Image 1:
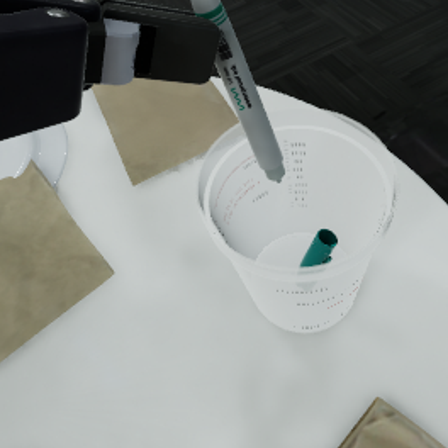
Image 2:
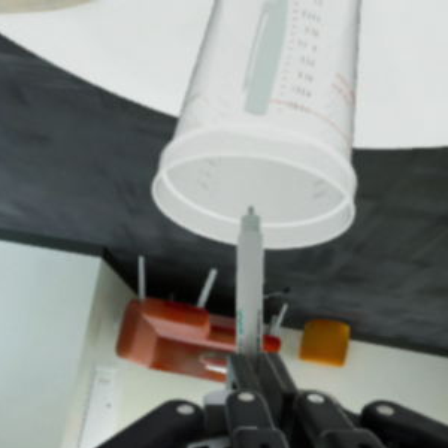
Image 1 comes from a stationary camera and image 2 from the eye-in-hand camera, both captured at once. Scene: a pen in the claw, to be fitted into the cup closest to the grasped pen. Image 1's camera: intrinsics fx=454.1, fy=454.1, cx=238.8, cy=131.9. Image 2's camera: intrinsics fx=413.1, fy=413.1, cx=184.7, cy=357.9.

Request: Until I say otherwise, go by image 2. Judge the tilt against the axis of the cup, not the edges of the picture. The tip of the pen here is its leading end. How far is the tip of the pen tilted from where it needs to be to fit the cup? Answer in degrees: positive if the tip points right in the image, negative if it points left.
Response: -8.7°

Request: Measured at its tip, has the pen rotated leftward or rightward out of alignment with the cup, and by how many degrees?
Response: Leftward, 8.7°

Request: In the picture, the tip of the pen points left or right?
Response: left

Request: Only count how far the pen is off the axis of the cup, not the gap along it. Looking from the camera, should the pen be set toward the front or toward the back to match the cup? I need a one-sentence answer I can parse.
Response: It should be set toward the back.

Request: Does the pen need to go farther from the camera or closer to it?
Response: Farther from the camera, by 7 mm.

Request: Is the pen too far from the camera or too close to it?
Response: Too close to the camera, by 7 mm.

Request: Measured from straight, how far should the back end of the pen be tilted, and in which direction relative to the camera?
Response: 7.4°, away from the camera

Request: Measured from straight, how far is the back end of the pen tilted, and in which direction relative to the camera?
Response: 7.4°, toward the camera

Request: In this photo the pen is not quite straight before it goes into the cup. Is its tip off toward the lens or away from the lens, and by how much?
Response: Away from the lens, 7.4°
